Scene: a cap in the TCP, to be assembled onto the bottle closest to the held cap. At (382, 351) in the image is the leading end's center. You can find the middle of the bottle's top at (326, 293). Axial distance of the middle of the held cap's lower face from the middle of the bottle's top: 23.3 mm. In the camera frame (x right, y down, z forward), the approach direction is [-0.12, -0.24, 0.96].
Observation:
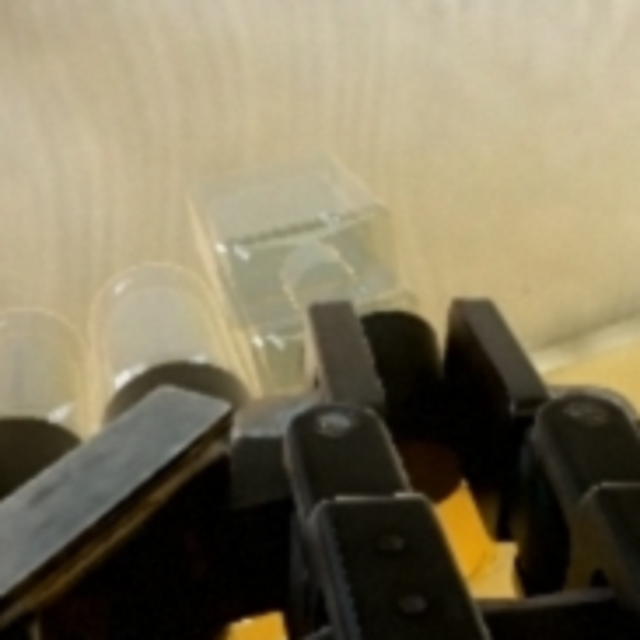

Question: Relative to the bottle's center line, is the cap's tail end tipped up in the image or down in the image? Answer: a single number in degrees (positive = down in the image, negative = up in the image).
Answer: +22
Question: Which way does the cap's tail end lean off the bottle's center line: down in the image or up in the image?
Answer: down
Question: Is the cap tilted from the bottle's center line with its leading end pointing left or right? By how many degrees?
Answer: right, 6°
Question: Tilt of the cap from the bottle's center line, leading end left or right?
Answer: right
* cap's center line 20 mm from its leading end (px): (398, 443)
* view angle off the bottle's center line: 25°
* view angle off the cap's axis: 47°
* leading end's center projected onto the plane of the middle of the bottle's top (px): (347, 301)
